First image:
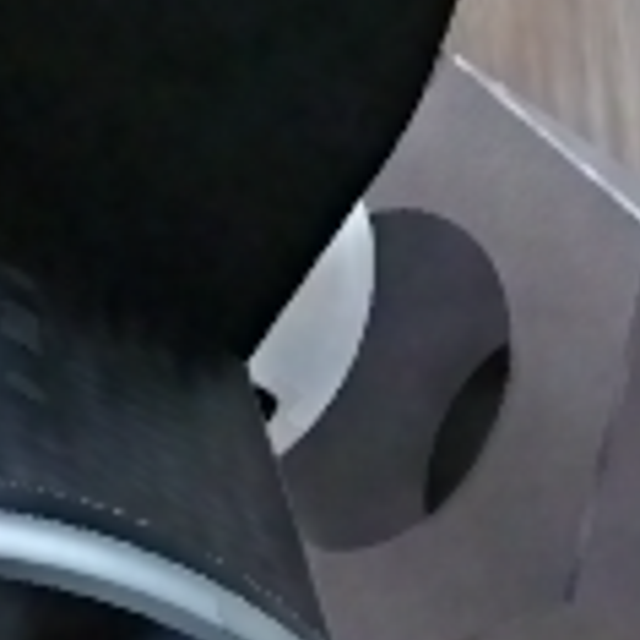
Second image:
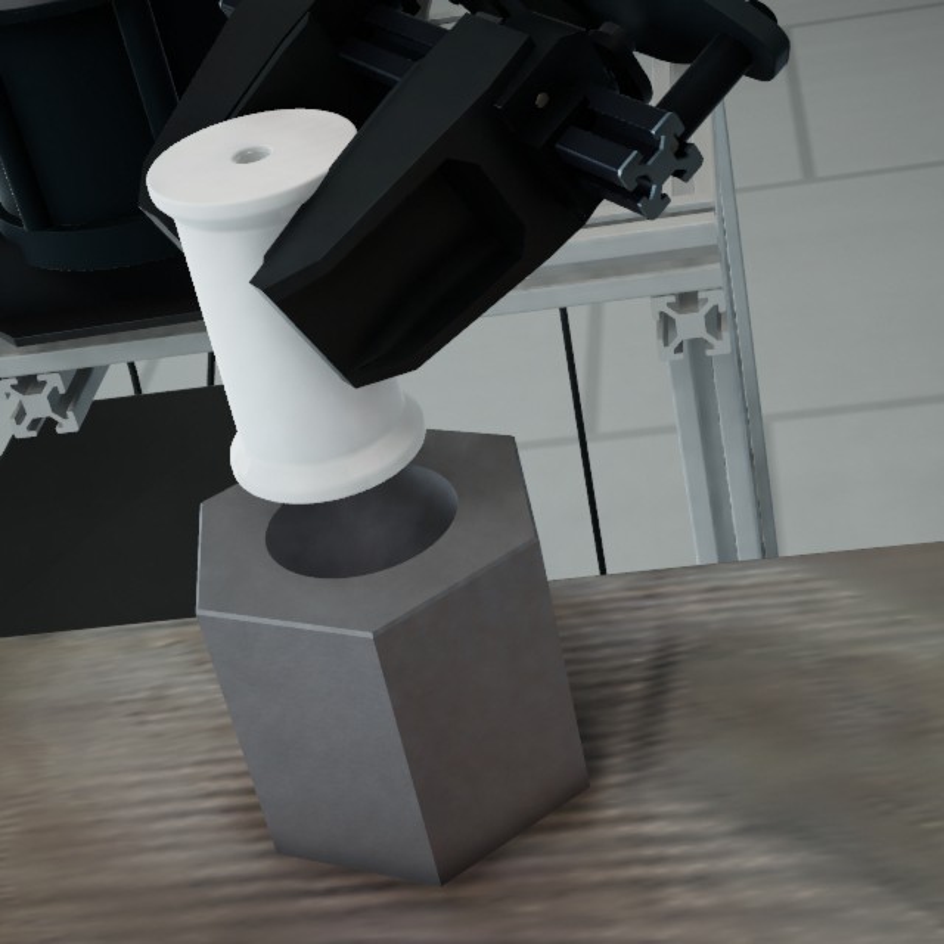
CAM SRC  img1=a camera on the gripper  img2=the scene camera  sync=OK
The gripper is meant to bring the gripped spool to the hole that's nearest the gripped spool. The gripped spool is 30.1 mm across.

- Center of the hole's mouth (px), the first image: (364, 375)
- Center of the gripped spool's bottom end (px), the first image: (236, 309)
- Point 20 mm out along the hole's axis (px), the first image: (213, 298)
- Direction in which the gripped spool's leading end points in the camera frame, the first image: [0.71, 0.39, 0.59]
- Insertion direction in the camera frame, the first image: [0.70, 0.40, 0.59]
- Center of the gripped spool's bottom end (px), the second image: (329, 446)
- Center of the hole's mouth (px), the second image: (361, 518)
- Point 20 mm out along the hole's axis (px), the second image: (332, 411)
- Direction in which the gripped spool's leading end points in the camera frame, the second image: [0.18, 0.82, 0.55]
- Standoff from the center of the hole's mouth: 15 mm
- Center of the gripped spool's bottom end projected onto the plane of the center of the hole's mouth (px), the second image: (351, 526)
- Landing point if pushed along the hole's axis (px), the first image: (347, 365)

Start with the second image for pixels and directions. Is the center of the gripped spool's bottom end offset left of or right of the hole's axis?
Left

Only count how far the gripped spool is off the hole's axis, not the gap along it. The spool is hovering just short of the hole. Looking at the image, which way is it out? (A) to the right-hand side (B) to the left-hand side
B

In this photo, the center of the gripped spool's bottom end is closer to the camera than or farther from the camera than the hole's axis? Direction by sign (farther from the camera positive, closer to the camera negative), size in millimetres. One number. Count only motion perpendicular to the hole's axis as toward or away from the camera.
-1

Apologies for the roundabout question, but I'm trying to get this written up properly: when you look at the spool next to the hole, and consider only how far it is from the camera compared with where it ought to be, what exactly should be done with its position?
Move it farther from the camera

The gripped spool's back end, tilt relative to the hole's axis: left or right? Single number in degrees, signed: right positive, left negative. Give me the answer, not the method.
0

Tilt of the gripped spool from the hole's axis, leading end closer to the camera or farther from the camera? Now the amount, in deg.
Farther, 1°

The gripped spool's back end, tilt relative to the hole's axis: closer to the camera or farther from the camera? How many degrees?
Closer, 1°
